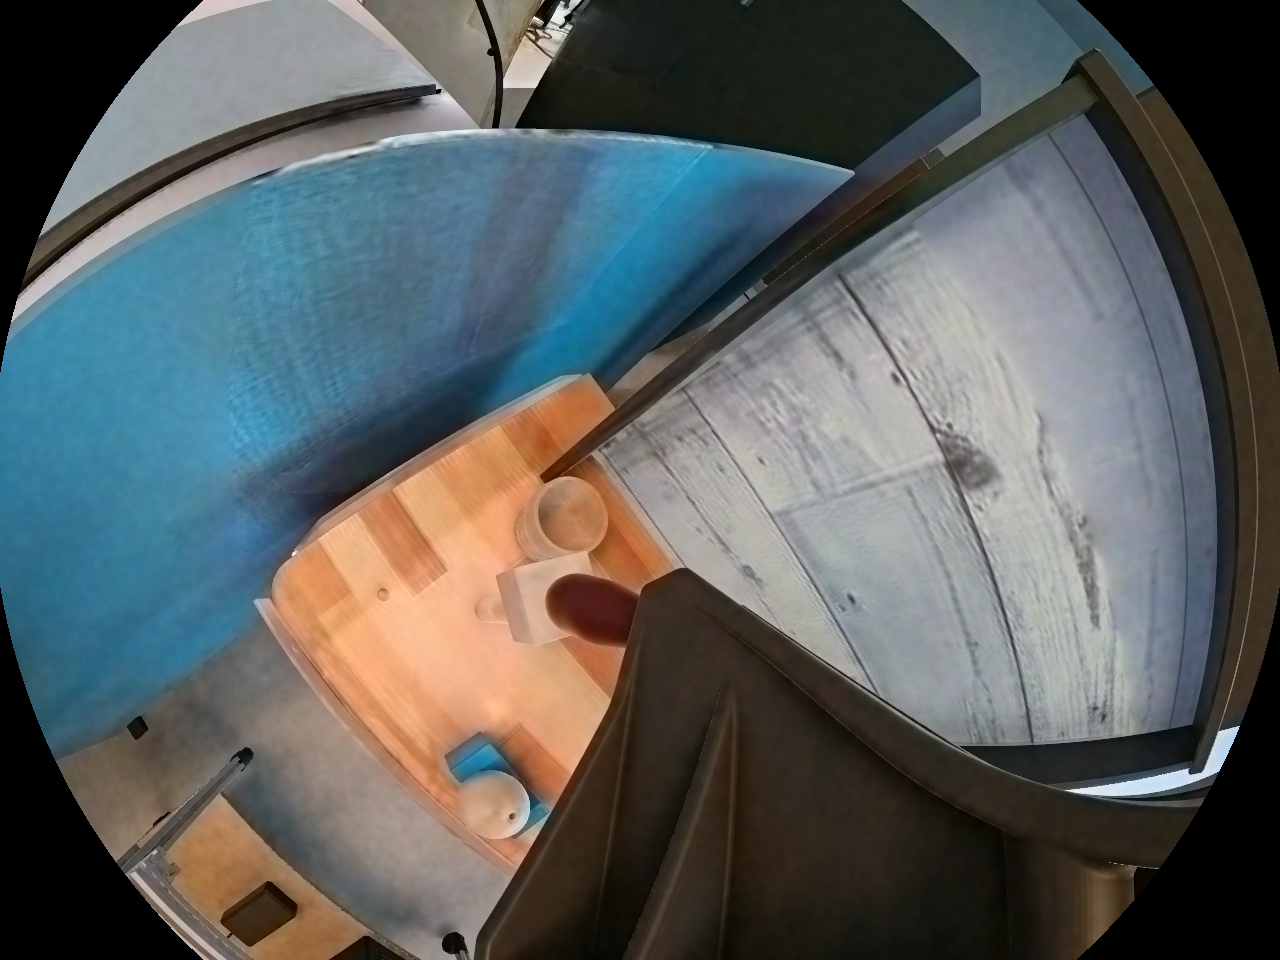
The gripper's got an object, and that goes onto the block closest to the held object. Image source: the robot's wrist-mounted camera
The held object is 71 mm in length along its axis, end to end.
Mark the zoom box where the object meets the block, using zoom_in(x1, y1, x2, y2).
zoom_in(420, 460, 670, 710)
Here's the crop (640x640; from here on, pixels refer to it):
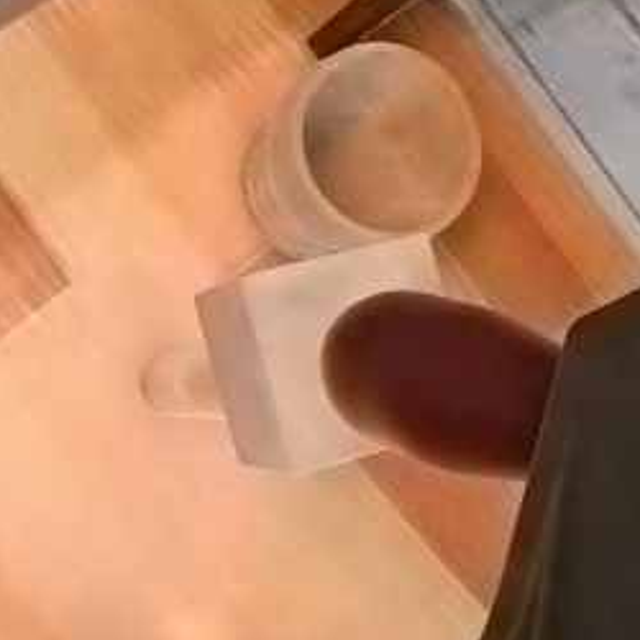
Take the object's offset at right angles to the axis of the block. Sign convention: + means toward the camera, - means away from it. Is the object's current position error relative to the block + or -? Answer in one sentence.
The error is +.
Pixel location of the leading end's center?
(376, 359)
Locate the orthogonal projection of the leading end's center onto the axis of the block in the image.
(408, 343)
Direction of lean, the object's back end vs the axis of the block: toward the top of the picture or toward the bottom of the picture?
Down
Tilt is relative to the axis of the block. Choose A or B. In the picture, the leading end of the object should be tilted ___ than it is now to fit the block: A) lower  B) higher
A
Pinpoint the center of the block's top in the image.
(364, 349)
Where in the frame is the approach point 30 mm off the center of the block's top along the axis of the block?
(459, 336)
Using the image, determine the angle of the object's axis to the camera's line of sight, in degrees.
28°
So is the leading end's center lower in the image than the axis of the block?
Yes
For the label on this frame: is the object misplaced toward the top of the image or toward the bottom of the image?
Bottom
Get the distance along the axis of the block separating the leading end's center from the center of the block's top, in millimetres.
15.4 mm
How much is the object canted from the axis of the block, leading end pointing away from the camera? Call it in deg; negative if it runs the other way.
-4
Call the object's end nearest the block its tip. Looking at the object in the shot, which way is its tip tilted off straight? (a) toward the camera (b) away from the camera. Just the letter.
a
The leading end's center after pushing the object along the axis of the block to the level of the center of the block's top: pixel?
(335, 364)
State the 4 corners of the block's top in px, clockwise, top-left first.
(238, 273), (428, 228), (482, 417), (296, 478)
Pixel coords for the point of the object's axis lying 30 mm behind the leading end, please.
(510, 404)
